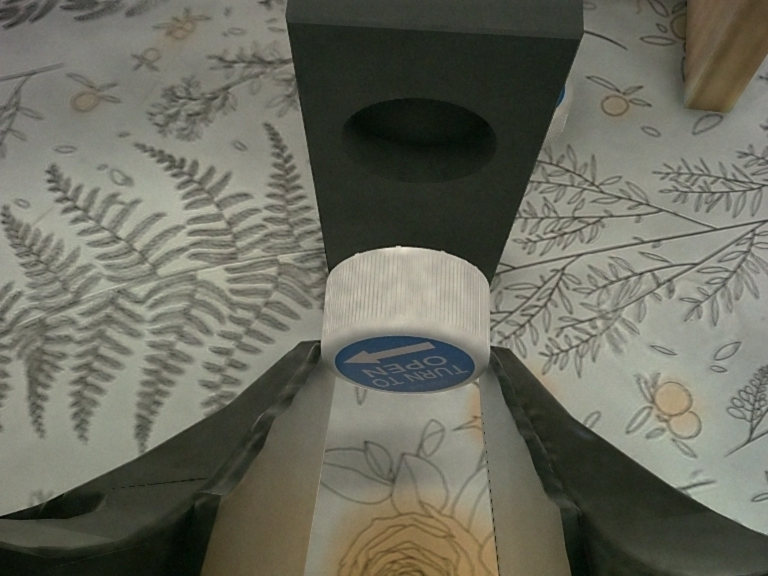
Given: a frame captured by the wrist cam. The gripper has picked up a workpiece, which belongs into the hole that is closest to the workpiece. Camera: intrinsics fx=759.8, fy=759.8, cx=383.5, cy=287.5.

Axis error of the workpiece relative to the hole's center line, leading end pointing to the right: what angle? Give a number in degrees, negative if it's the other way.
-1

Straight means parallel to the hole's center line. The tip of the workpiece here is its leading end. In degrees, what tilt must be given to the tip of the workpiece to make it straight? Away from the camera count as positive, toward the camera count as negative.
-8°

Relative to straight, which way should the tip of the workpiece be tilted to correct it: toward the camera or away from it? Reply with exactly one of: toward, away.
toward

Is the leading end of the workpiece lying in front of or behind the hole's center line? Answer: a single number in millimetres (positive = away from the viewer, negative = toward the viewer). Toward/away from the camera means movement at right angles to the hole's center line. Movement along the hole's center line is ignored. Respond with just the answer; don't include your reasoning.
0
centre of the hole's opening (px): [418, 144]
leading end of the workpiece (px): [407, 289]
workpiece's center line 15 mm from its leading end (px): [404, 363]
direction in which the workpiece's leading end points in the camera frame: [0.05, -0.87, 0.49]
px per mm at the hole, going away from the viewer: 2.7
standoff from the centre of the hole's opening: 31 mm
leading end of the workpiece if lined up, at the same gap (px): [409, 290]
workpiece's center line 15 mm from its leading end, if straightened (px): [402, 367]
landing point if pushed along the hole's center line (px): [416, 143]
